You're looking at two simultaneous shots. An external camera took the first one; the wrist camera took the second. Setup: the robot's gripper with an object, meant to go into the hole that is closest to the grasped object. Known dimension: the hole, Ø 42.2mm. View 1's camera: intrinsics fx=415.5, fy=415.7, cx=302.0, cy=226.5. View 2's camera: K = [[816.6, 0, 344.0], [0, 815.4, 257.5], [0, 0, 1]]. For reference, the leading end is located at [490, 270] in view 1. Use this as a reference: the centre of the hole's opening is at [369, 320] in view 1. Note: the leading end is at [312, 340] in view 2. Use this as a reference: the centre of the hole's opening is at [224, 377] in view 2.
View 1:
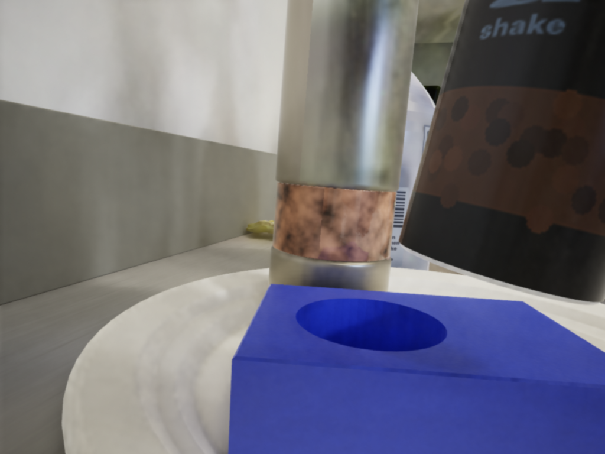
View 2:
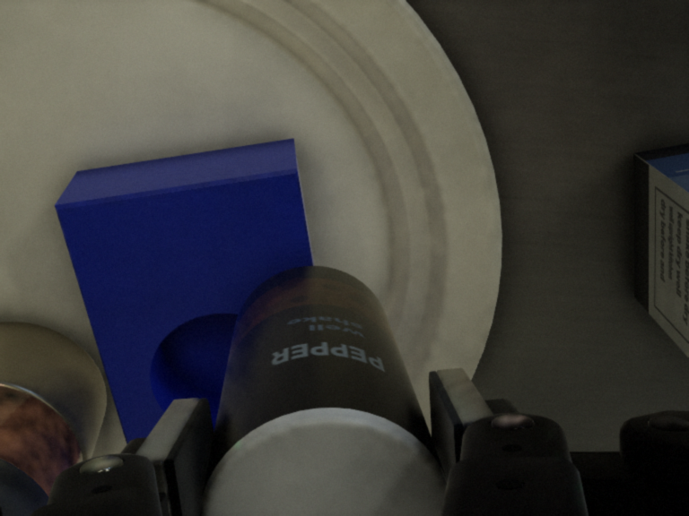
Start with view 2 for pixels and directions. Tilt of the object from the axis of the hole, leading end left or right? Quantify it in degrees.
Right, 2°
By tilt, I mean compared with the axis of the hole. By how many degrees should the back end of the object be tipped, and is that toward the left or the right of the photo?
2°, toward the right.
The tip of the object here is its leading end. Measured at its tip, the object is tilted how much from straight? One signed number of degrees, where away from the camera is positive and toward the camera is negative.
+10°
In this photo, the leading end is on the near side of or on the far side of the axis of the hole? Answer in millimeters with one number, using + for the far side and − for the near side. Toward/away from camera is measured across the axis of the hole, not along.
-25.2
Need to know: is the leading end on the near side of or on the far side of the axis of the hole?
Near side
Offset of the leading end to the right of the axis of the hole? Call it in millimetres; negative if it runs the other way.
23.6
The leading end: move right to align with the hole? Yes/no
No
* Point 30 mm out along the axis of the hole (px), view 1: [377, 215]
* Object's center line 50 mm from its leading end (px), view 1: [565, 27]
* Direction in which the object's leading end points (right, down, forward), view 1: [-0.23, 0.96, 0.13]
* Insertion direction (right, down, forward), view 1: [-0.06, 0.99, 0.12]
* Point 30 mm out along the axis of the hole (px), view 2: [218, 441]
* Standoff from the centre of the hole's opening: 22.3 mm
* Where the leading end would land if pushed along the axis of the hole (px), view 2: [308, 299]
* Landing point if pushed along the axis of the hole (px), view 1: [479, 370]
